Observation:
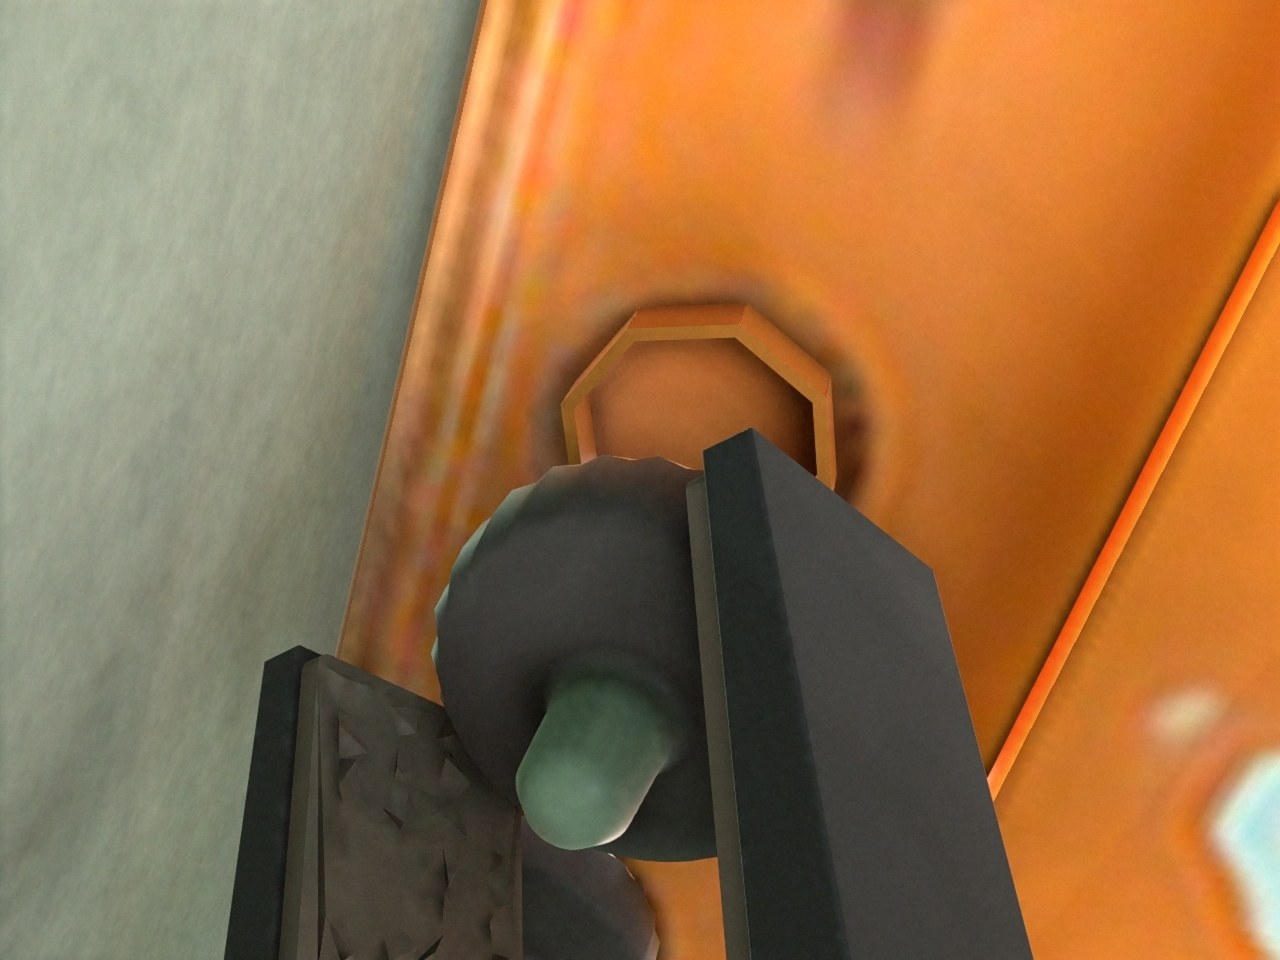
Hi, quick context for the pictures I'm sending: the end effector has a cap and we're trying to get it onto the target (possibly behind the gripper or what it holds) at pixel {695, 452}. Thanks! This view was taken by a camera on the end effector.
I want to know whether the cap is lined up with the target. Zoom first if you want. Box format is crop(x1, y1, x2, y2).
crop(300, 210, 1010, 920)
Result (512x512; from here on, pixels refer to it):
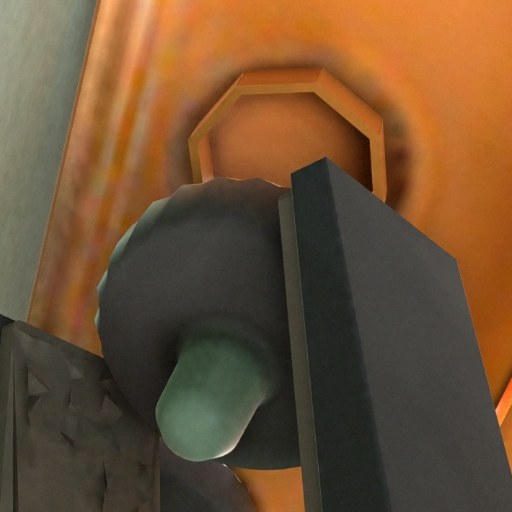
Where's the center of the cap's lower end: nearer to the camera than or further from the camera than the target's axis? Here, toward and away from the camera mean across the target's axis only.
Further
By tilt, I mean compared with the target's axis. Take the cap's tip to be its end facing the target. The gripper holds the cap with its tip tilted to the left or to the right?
The tip is tilted to the right.
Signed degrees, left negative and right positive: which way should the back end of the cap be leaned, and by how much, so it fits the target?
+5°
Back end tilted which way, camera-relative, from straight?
Away from the camera.
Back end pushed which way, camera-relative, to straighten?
Toward the camera.
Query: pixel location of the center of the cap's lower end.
(258, 307)
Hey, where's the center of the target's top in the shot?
(285, 174)
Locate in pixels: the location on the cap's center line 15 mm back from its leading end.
(218, 382)
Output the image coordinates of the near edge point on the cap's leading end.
(302, 184)
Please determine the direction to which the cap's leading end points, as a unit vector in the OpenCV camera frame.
[0.30, -0.45, 0.84]
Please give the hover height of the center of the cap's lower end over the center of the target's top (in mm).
35.2
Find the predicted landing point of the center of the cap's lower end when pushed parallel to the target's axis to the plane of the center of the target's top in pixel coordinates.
(300, 184)
